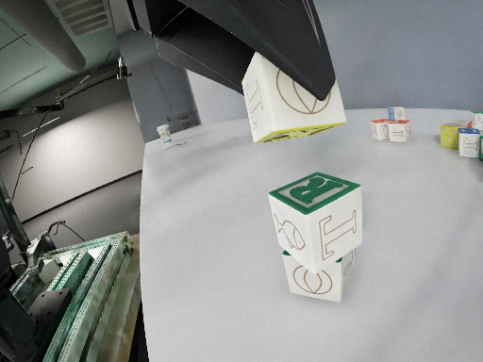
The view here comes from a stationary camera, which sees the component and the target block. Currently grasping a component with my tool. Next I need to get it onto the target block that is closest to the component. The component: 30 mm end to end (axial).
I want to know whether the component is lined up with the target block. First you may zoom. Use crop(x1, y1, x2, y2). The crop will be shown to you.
crop(190, 0, 440, 250)
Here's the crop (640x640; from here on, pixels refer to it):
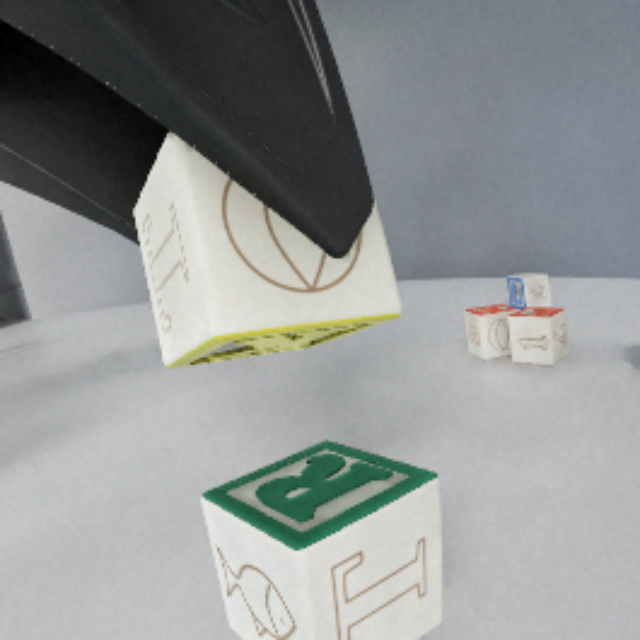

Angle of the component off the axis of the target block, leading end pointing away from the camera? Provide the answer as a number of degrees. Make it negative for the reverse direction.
-16

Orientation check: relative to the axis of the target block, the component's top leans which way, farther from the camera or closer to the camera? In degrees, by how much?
16° farther

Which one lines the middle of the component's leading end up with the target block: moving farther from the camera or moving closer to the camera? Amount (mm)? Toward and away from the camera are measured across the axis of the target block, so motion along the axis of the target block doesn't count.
1 mm closer

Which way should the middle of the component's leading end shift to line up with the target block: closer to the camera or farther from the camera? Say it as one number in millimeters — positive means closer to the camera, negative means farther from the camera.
1

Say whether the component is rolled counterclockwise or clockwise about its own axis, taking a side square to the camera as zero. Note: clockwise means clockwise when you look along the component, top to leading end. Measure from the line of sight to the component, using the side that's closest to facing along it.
Counterclockwise

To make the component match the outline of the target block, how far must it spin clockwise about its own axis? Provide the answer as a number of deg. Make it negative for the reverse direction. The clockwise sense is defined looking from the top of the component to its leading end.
-8
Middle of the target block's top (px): (315, 482)
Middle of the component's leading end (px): (276, 344)
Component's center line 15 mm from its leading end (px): (256, 252)
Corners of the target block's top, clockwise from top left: (196, 492), (326, 437), (442, 471), (296, 550)
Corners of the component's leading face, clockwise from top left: (163, 371), (214, 340), (408, 316), (316, 347)
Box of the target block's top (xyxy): [196, 437, 442, 550]
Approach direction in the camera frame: [0.26, 0.91, 0.31]
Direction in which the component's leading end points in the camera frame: [0.19, 0.98, 0.06]
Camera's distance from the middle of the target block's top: 9.8 cm
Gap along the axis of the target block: 24 mm
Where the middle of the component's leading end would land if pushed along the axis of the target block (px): (302, 482)
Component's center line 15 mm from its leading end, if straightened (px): (254, 249)
